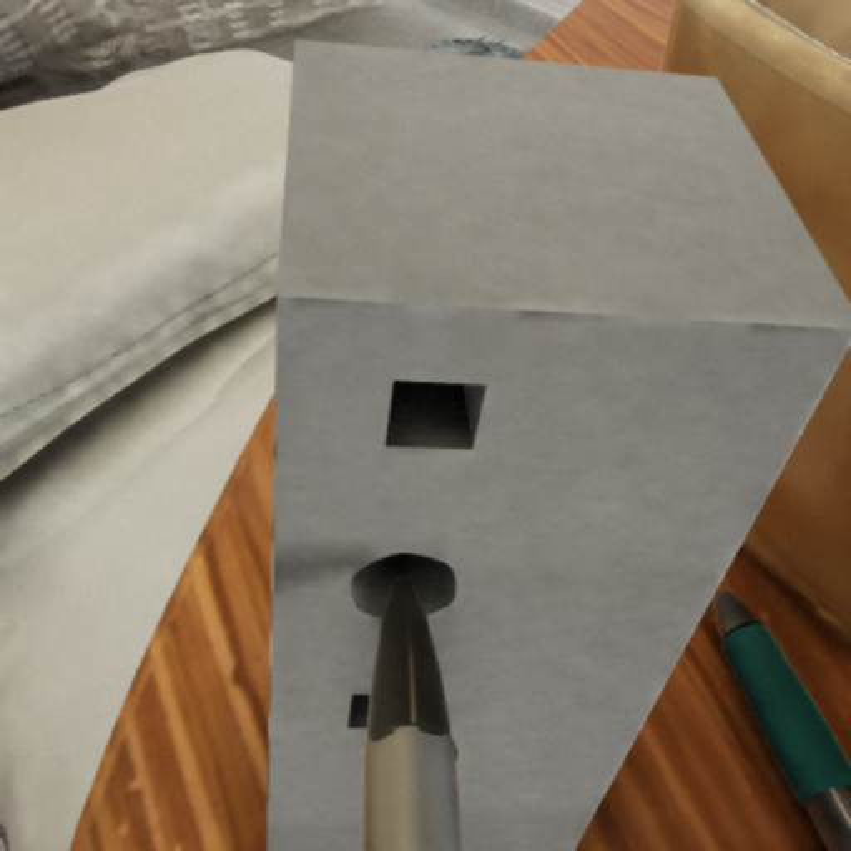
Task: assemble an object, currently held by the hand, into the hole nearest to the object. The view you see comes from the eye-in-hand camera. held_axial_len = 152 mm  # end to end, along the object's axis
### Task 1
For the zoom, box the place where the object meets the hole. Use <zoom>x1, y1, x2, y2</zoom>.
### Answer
<zoom>210, 361, 700, 851</zoom>
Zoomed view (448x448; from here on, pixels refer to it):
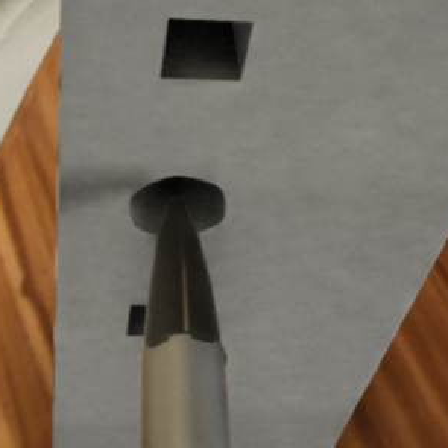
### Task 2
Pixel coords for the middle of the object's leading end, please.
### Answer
x=176, y=199
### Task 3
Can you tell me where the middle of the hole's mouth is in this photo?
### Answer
x=177, y=208
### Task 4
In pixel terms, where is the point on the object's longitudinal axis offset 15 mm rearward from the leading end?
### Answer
x=181, y=323
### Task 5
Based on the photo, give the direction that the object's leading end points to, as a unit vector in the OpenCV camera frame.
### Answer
[-0.05, -0.70, 0.71]
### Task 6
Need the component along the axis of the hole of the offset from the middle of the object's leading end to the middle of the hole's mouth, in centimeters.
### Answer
0.33
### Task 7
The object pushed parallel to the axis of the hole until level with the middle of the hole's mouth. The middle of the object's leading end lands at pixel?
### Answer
x=175, y=175
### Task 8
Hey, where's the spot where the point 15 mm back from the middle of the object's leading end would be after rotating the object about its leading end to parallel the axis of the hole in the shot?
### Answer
x=183, y=323
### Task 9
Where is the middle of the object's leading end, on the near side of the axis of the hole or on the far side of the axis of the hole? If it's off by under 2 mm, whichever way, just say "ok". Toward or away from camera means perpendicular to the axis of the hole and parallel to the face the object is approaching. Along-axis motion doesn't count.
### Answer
Near side
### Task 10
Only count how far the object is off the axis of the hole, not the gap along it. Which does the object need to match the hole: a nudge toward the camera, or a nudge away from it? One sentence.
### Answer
It needs a nudge away from the camera.
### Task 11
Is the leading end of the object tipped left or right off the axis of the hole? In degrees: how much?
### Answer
1 degree right
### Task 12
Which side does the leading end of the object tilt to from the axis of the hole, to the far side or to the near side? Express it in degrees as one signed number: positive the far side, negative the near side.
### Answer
0
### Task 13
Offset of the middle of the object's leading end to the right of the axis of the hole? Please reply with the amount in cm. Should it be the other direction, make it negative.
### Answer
-0.01
